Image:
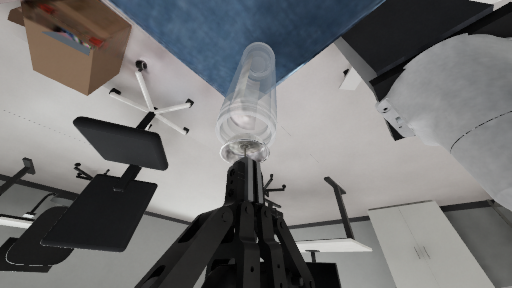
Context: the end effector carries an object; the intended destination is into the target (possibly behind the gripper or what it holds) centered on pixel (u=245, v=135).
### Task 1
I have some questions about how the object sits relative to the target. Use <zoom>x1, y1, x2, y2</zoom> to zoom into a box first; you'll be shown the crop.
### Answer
<zoom>200, 80, 300, 180</zoom>
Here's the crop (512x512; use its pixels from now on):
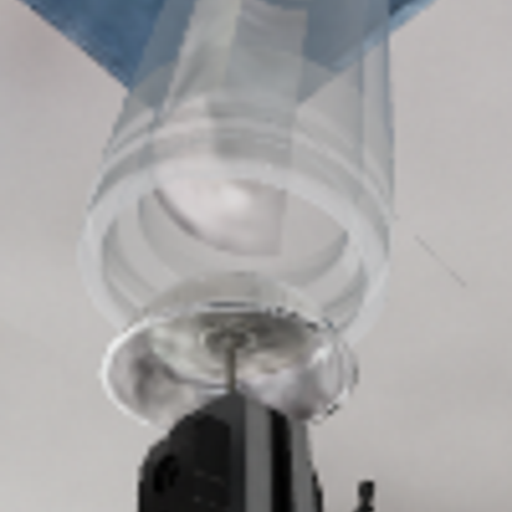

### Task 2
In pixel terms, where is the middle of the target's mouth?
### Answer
[233, 285]

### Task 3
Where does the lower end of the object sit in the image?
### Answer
[231, 318]

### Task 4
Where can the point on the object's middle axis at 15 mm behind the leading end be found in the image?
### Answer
[230, 383]

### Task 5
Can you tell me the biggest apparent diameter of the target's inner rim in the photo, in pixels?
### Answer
270 px

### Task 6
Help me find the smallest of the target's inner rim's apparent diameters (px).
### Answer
182 px

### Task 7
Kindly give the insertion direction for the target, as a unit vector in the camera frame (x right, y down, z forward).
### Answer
[0.06, -0.76, 0.64]

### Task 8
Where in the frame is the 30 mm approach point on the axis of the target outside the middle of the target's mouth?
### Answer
[214, 410]

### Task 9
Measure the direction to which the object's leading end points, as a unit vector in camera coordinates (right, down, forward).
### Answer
[-0.04, -0.81, 0.58]

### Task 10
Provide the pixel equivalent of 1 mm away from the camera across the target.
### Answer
3.4

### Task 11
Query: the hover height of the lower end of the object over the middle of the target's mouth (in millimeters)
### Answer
6 mm

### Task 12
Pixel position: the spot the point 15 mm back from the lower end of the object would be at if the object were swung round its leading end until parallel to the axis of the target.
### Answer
[222, 379]

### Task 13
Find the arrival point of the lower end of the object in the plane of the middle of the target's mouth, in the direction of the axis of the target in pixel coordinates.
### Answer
[234, 296]

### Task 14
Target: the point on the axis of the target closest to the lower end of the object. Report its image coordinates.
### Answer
[229, 307]

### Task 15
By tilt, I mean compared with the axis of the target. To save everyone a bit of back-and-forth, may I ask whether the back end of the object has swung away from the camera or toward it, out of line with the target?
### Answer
Away

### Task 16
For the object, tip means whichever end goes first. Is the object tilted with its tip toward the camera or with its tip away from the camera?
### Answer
It's tilted 4° with its tip toward the camera.

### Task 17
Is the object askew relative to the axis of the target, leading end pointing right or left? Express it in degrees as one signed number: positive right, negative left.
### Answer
-6

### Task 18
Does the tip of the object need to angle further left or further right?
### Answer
Further right
